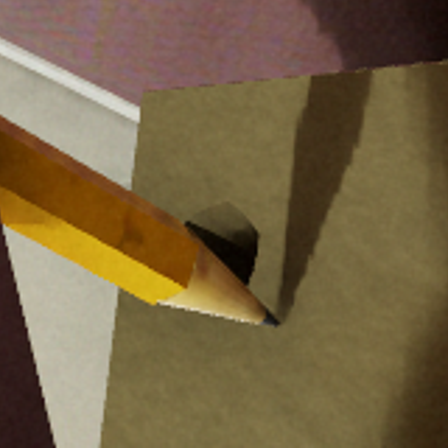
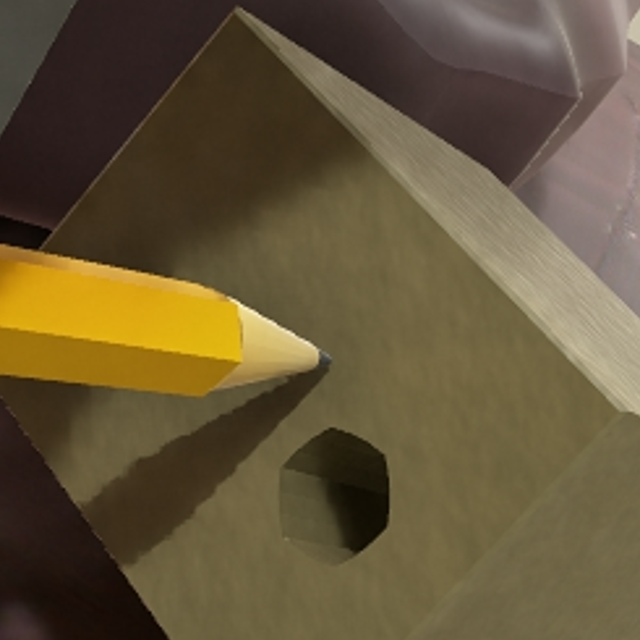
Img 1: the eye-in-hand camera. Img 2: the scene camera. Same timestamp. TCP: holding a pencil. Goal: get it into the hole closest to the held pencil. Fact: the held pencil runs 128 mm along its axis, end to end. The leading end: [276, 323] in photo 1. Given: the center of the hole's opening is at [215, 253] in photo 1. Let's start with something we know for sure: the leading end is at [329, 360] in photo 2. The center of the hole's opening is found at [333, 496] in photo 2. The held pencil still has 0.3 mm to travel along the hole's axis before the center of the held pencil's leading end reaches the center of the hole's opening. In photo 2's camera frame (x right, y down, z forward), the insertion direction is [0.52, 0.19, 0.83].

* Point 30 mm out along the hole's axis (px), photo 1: [24, 164]
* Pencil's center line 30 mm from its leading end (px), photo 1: [70, 208]
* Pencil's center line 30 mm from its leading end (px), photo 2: [77, 320]
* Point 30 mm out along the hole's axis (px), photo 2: [87, 436]
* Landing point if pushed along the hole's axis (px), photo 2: [330, 361]
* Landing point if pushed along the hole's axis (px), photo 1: [278, 324]
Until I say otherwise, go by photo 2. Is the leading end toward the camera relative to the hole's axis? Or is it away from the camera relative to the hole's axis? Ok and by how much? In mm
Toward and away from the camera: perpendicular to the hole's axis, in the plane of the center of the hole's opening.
Away, 3.8 mm
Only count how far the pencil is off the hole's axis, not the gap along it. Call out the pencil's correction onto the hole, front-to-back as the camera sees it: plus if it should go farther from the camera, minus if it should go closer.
-3.8 mm
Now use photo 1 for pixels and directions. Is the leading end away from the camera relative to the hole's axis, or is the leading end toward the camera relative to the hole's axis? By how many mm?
Toward, 9.9 mm
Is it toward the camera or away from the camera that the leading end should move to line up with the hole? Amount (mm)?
Away, 9.9 mm
